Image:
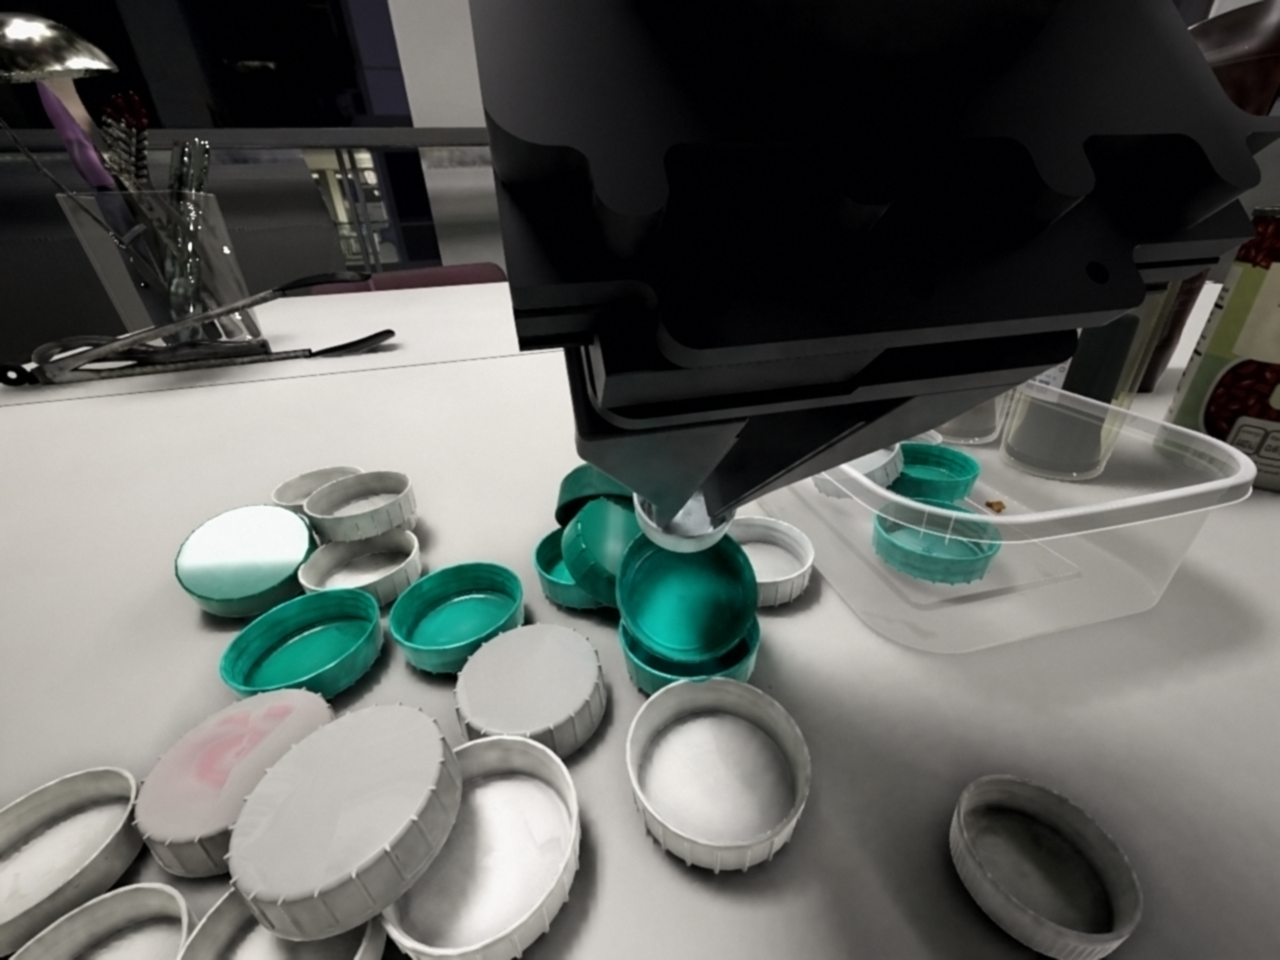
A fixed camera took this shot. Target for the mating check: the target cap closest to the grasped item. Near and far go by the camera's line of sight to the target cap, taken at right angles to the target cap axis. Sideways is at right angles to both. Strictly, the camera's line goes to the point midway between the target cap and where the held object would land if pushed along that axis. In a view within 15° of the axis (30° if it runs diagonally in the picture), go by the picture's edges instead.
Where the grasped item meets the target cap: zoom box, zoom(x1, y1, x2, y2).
zoom(540, 310, 960, 730)
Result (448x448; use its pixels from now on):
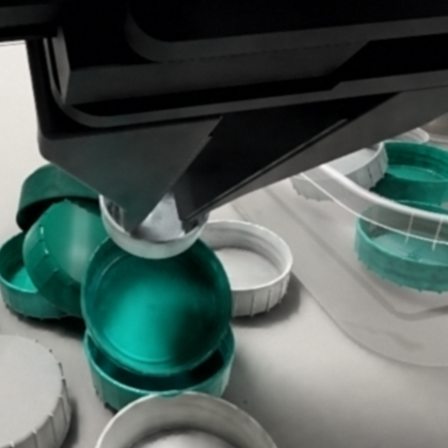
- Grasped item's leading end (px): (151, 217)
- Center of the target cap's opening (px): (157, 293)
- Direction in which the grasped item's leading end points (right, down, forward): [-0.03, 0.60, 0.80]
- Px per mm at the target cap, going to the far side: 3.6
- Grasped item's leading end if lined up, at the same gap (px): (164, 282)
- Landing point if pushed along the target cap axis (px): (145, 232)
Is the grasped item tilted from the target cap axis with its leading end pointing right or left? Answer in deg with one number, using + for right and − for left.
7
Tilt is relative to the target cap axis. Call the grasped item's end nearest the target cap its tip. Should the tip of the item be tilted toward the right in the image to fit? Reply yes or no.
no
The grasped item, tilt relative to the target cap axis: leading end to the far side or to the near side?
Near side
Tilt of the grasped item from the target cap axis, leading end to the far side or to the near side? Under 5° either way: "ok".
Near side
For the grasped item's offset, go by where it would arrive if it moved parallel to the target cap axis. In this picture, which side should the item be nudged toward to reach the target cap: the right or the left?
It should be nudged toward the right.
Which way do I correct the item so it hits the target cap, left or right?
right
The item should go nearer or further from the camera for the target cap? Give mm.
Nearer, 14.5 mm.
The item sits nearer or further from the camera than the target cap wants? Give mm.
Further, 14.5 mm.
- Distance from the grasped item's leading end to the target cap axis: 17.6 mm
